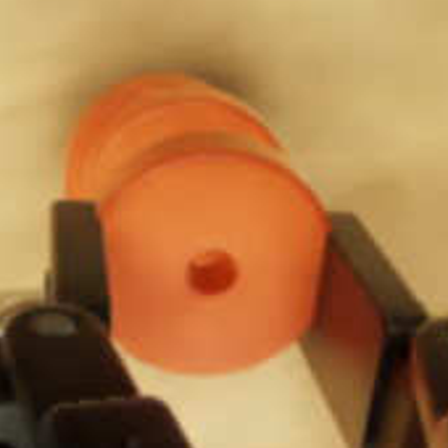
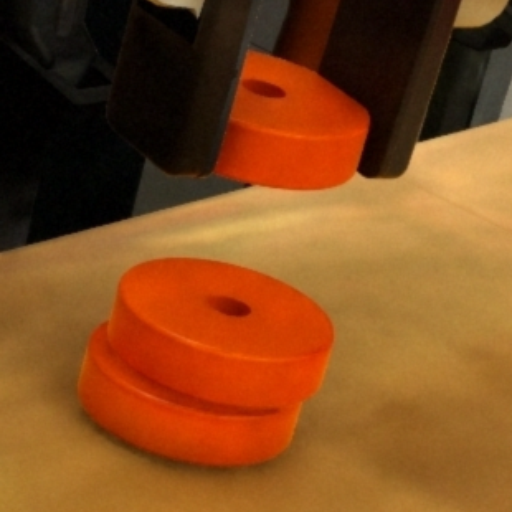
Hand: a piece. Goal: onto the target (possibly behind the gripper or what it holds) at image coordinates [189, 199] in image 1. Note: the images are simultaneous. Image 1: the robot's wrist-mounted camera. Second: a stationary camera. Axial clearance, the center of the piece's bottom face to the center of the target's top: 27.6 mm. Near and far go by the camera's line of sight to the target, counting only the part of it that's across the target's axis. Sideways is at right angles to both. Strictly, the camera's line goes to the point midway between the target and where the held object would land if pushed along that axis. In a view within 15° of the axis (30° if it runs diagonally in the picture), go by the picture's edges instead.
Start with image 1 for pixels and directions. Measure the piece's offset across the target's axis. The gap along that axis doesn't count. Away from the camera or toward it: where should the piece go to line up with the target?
Away from it
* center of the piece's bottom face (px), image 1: (200, 241)
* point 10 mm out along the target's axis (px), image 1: (197, 221)
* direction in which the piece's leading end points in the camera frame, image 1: [0.00, -0.39, 0.92]
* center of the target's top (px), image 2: (229, 305)
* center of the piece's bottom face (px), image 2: (245, 144)
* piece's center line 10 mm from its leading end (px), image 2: (260, 88)
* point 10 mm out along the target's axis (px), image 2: (243, 251)
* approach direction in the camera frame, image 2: [-0.29, 0.89, 0.36]
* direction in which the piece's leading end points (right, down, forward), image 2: [-0.30, 0.88, 0.37]
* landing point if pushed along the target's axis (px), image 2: (205, 294)
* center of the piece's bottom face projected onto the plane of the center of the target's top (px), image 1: (178, 178)
